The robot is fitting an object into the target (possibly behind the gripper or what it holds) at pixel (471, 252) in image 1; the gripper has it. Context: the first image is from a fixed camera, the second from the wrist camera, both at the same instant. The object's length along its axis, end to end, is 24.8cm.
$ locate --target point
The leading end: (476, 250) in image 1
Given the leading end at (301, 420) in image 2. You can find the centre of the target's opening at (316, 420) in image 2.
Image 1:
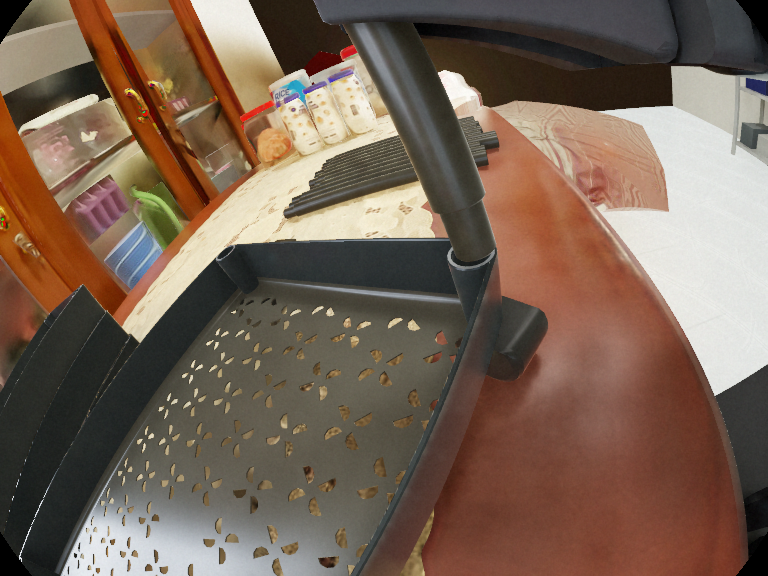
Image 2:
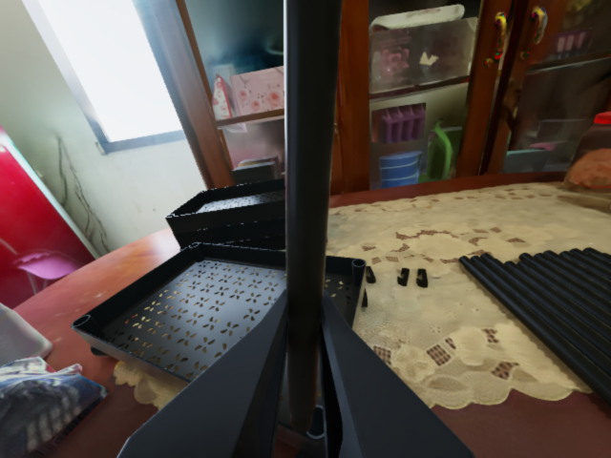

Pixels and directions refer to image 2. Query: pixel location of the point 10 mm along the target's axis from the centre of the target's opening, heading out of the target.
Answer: (314, 413)

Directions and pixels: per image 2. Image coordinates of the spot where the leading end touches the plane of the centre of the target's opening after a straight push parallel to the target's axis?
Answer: (303, 425)

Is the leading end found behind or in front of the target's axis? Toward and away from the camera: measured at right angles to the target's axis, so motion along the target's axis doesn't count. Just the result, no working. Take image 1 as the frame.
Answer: in front

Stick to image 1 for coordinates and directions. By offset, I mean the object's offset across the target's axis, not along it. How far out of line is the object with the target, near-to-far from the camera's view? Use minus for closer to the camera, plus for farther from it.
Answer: -8.7 mm

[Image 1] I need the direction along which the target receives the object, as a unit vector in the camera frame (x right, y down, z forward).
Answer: [0.34, 0.71, 0.62]

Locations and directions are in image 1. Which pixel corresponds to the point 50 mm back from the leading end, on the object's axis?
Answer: (414, 95)

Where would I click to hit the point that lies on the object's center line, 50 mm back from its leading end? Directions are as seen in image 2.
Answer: (302, 363)

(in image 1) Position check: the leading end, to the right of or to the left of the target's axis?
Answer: right

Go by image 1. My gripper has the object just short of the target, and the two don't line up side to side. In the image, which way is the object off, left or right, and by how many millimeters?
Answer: Right, 1.9 mm

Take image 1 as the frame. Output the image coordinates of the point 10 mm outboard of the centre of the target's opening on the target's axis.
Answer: (465, 229)

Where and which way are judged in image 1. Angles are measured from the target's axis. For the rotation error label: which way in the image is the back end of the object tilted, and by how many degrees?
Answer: Left, 5.9°

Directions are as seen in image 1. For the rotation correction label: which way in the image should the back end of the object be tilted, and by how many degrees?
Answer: Right, 5.9°

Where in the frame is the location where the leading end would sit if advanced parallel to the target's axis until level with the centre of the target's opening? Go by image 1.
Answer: (479, 267)

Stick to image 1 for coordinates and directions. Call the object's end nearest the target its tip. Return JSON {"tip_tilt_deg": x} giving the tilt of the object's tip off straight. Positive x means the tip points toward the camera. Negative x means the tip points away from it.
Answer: {"tip_tilt_deg": 9.6}

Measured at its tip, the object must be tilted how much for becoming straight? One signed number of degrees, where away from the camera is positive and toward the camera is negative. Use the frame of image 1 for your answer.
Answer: +9.6°

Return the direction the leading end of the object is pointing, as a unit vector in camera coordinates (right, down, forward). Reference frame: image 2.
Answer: [-0.02, 0.93, 0.36]

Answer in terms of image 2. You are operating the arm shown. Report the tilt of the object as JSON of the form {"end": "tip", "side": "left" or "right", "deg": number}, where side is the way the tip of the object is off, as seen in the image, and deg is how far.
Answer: {"end": "tip", "side": "left", "deg": 11.0}

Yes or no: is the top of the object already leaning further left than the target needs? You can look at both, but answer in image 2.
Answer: no
